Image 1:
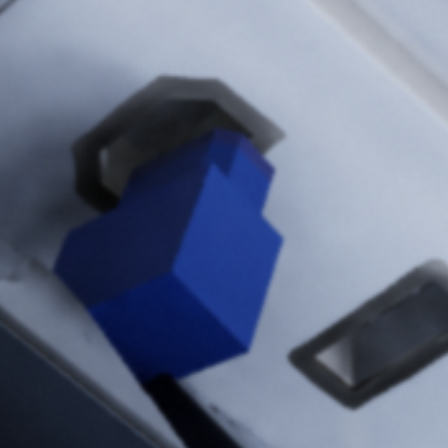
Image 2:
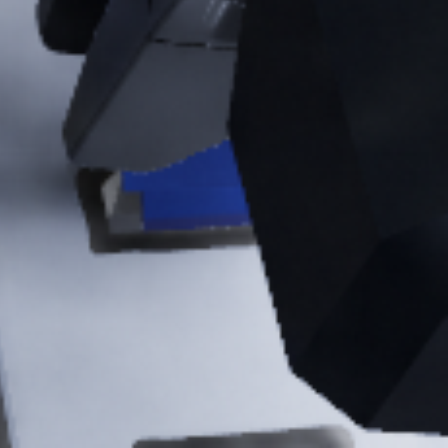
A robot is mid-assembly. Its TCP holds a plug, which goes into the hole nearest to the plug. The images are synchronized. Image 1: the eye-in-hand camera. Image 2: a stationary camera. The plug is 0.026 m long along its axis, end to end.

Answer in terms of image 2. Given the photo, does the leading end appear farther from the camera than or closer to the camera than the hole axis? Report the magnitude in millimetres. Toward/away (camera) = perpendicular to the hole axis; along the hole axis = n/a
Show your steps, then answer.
Image 2: leading end at (215, 197), hole at (184, 190)
Image 1: leading end at (196, 172), hole at (164, 152)
Let g be the gap along the axis, d the offset away from image 2's camera, and s the offset to the right in image 2
s ≈ 3.4 mm
In image 2 it looks 0.3 mm out along the axis: 0.58 g + 0.81 d = 0.3
In image 1 it looks 1.6 mm out along the axis: 0.6 g - 0.69 d - 0.4 s = 1.6
Solving: g = 2.9 mm, d = -1.7 mm
Final answer: closer, 1.7 mm
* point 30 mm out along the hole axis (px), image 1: (133, 334)
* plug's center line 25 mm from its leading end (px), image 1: (138, 335)
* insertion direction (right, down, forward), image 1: [0.14, -0.56, 0.82]
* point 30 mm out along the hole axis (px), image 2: (232, 31)
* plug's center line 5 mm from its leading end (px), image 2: (215, 170)
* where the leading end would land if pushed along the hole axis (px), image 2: (211, 212)
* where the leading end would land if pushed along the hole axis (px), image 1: (198, 156)
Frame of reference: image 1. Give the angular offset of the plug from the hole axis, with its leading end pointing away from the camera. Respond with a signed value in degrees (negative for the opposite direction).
-6
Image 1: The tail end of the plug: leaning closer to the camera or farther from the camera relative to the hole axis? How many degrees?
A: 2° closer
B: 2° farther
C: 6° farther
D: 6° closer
C
